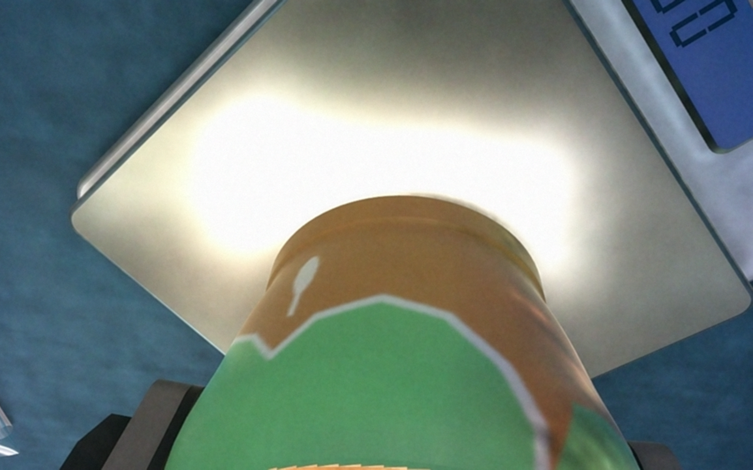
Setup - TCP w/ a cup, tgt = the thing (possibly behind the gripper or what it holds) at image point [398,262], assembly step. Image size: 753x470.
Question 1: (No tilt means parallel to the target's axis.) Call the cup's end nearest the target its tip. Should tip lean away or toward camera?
away

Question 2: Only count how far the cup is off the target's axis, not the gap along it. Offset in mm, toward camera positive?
-1 mm

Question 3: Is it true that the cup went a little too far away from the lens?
Yes

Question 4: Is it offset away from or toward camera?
Away

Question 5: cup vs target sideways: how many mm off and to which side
1 mm, right

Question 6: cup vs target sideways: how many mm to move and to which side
1 mm, left
